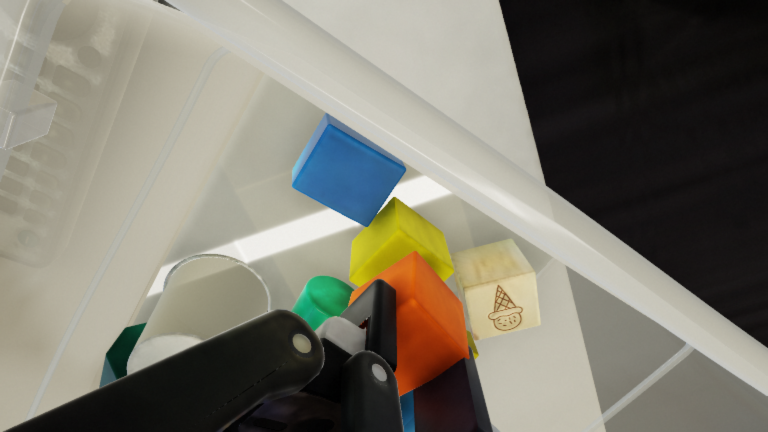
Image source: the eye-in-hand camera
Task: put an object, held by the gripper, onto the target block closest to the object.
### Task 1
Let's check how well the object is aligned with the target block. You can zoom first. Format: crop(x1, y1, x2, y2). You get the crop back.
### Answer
crop(320, 160, 520, 360)
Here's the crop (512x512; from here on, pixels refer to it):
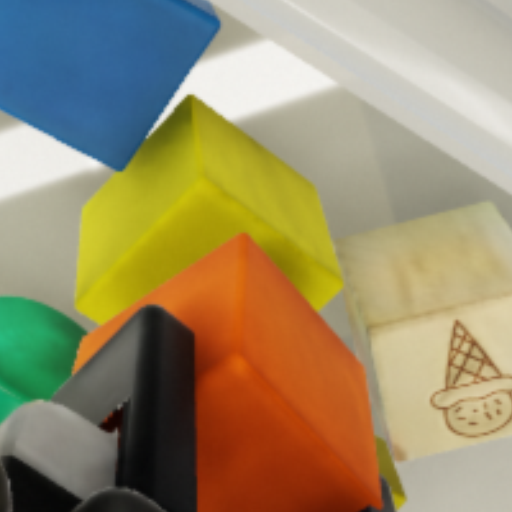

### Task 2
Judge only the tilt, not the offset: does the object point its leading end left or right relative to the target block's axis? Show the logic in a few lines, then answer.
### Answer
Leading end at (223,351)
20 mm back along its center line: (219,449)
If it were straight, that would be at (240,449)
The difference has a component of 20.8 px left
At about 7.98 px/mm, that's 20.8 / 7.98 = 2.6 mm
Its tail end leans asin(2.6 / 20) = 7° that way, so its leading end points right
Answer: right

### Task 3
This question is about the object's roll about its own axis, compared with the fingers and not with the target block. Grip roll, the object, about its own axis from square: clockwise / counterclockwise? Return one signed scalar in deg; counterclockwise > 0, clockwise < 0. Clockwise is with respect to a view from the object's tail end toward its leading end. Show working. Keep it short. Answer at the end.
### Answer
Across its leading end, its midline runs from (142,401) to (309,297)
Square in the fingers, that would run from (153,410) to (297,287)
So it's rolled about 9° clockwise
Answer: -9

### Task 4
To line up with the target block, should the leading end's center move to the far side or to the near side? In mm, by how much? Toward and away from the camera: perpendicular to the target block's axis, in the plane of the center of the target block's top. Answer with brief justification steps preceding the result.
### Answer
Leading end at (223,351), target block at (211,299)
Gap along the axis ≈ 13.0 mm
Pushed straight on, it lands at (213,298)
Its miss has a component of 0.2 px to the near side
Scale that way ≈ 5.41 px/mm
Offset = 0.2 / 5.41 = 0.0 mm
Answer: 0.0 mm

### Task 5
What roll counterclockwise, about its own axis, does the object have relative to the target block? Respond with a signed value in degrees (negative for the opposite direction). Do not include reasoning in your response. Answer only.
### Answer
-10

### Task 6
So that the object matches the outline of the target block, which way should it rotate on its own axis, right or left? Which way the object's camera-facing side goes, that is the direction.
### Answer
left
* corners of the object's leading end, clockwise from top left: (77,337), (244,226), (370,365), (204,461)
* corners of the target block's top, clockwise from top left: (201,176), (350,287), (221,408), (72,311)
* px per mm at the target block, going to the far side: 5.4
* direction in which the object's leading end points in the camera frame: [0.07, -0.44, 0.89]
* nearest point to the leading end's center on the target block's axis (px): (221,351)
